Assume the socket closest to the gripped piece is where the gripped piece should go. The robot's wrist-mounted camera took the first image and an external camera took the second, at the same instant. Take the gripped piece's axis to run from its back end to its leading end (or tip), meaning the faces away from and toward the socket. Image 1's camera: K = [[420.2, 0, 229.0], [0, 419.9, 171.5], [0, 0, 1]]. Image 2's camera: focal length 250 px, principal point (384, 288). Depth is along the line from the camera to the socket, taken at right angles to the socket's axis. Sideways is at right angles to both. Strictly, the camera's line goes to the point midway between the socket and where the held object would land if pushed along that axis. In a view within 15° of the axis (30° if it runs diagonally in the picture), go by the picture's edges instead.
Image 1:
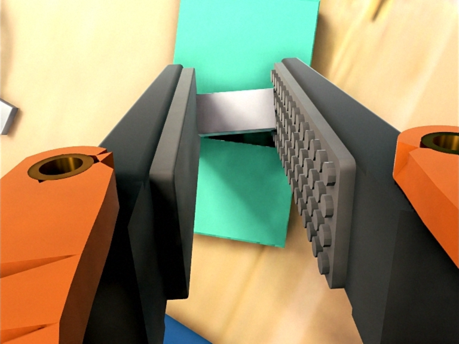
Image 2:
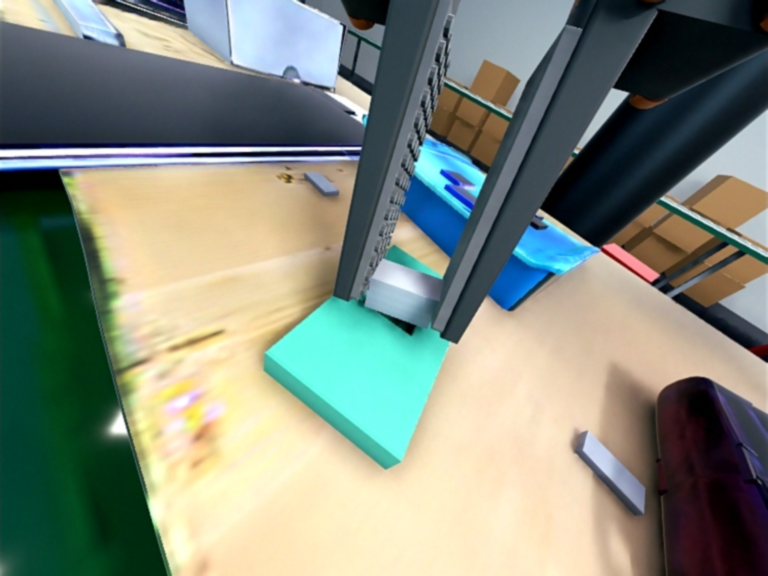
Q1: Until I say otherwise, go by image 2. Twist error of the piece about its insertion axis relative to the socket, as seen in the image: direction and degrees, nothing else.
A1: counterclockwise 12°
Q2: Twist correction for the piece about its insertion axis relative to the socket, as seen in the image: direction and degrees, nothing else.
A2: clockwise 12°
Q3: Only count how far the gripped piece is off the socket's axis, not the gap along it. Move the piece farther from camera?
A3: Yes
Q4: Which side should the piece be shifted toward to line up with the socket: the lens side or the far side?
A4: the far side
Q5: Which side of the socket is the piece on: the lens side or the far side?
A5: the lens side
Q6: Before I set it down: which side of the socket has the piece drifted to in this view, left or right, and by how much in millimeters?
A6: Right, 1.8 millimeters
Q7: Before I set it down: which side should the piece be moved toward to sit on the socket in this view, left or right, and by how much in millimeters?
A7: Left, 1.8 millimeters
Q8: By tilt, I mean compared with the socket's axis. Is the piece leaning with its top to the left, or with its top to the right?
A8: Top to the left
